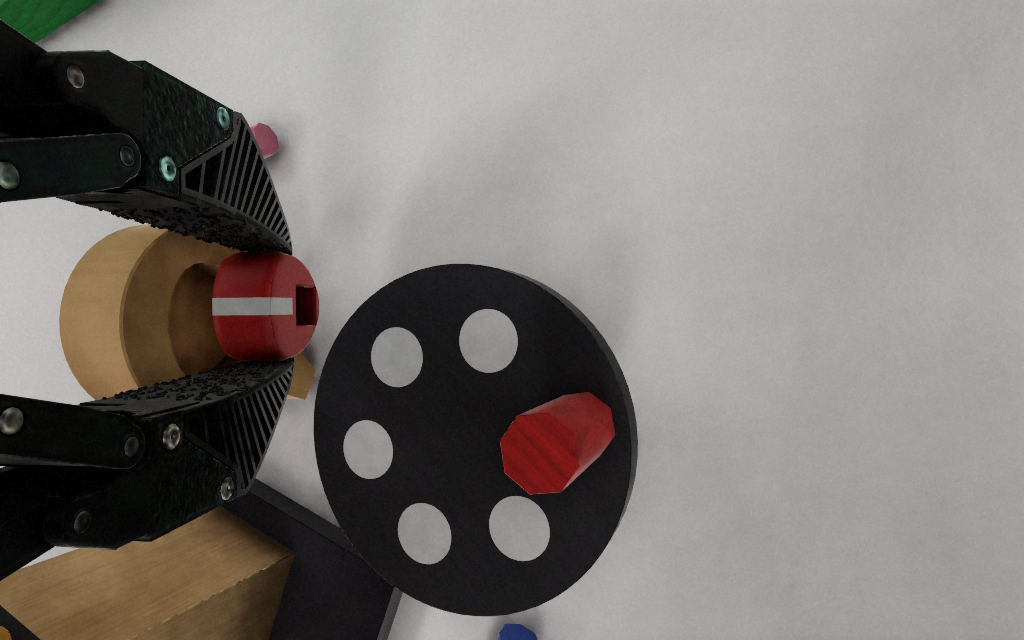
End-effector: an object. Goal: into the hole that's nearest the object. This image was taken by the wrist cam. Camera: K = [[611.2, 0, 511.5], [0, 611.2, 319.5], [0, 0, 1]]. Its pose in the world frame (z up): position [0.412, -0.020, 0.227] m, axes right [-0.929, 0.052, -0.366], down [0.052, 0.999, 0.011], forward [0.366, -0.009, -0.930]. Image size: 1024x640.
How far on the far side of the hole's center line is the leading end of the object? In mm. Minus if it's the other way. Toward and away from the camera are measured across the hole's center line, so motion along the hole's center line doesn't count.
-3
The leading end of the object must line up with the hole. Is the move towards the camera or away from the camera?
Away
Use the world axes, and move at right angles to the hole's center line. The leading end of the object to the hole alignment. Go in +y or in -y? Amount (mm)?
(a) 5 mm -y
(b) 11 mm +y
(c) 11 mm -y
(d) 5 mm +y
d
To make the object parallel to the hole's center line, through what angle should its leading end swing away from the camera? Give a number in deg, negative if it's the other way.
+14
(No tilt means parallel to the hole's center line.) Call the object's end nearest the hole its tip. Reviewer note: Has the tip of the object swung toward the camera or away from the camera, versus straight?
The tip has swung 14° toward the camera.
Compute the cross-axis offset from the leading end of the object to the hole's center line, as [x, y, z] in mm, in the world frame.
[0.3, 4.9, -3.1]
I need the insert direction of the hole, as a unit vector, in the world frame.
[1.00, -0.06, 0.00]
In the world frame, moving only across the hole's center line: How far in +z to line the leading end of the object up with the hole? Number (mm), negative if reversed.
-3
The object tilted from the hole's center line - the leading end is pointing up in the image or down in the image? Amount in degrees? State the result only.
Down, 1°
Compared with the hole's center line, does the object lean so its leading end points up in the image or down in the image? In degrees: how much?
Down, 1°
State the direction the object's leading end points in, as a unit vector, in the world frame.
[0.97, -0.05, 0.23]
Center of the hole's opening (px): (217, 322)
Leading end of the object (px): (240, 306)
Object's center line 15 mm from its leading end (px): (286, 306)
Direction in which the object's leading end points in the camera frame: [-0.99, 0.00, 0.14]
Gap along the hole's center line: 13 mm
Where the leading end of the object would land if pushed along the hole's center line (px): (209, 306)
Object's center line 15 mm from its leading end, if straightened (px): (278, 306)
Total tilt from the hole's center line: 14°
